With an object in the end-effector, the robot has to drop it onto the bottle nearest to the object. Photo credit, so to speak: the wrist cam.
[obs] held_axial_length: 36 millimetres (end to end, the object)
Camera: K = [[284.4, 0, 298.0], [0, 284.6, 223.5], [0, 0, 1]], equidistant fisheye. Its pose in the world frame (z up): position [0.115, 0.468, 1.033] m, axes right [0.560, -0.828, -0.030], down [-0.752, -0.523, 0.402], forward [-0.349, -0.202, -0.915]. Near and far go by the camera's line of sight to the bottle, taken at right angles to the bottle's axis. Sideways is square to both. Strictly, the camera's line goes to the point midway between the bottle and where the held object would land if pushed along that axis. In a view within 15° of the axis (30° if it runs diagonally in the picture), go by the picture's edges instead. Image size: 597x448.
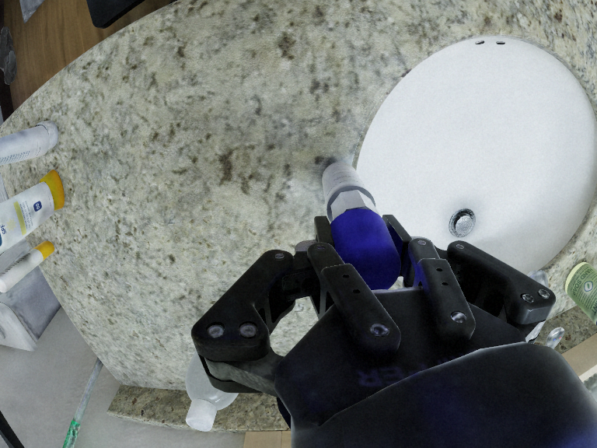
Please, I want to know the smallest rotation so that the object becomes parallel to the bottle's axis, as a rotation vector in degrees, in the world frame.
[-7, 7, 0]
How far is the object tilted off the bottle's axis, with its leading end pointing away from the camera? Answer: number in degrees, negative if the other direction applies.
-10
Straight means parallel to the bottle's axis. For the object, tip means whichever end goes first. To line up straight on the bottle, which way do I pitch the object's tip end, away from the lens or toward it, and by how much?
Away from the lens, 10°
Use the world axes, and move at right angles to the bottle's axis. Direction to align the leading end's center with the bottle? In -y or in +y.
-y
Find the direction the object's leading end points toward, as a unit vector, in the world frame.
[0.11, 0.12, -0.99]
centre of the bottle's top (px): (358, 229)
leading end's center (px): (356, 235)
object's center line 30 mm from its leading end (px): (366, 270)
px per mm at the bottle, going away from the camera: 1.5
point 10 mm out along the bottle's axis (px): (361, 236)
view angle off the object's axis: 37°
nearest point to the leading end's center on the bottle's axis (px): (361, 235)
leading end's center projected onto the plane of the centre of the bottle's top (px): (354, 230)
